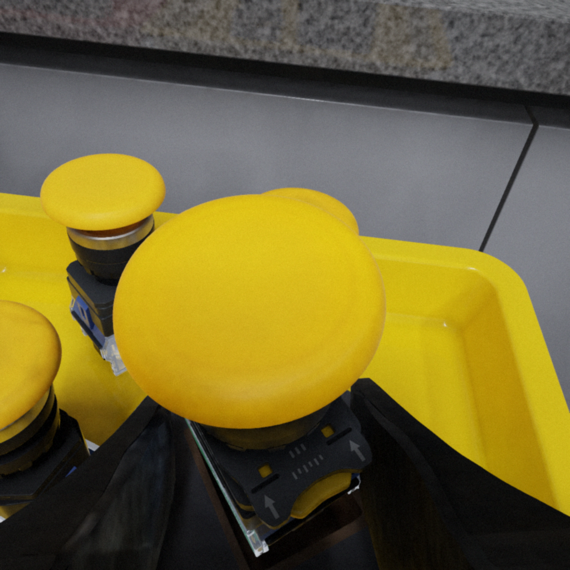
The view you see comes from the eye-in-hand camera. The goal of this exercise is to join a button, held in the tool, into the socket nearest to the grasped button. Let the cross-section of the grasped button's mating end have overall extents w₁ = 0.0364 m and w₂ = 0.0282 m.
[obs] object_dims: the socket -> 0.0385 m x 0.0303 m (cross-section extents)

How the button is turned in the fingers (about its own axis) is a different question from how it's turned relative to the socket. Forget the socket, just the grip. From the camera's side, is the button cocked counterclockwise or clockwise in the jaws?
counterclockwise
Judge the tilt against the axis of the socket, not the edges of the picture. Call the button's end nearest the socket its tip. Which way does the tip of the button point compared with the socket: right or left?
Right
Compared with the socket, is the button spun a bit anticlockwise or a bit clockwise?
anticlockwise
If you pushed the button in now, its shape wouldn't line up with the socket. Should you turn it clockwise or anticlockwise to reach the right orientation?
Turn it clockwise.
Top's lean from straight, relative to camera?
9° toward the camera.
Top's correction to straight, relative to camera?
9° away from the camera.
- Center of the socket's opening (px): (274, 472)
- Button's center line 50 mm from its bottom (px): (259, 368)
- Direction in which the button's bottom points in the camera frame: [0.03, 0.61, 0.79]
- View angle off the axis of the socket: 25 degrees
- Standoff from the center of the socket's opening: 4.7 mm
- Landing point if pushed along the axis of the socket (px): (272, 472)
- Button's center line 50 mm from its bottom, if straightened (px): (289, 335)
